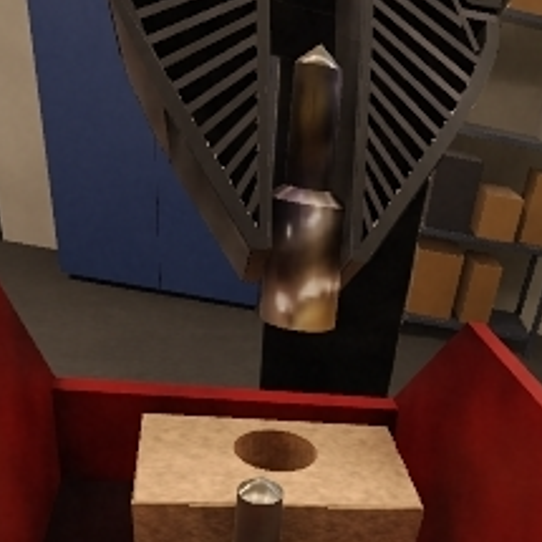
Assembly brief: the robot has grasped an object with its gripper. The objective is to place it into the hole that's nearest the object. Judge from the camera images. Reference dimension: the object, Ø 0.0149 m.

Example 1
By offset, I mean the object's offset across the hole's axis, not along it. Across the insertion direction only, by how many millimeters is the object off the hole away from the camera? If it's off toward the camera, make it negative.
+4.8 mm
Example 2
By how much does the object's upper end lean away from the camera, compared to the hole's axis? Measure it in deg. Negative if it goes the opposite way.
+6
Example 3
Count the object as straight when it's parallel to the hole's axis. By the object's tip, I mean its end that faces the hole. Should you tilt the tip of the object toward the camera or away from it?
away
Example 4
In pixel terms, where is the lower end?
(297, 320)
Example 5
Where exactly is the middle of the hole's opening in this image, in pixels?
(275, 449)
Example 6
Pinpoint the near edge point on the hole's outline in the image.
(273, 471)
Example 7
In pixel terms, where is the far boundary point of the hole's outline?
(278, 430)
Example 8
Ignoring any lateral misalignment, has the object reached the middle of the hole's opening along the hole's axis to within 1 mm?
no
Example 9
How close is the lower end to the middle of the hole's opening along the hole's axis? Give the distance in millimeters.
27.4 mm
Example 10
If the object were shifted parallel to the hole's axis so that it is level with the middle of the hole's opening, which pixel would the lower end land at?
(286, 440)
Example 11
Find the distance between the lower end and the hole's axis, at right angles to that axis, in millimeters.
5.2 mm
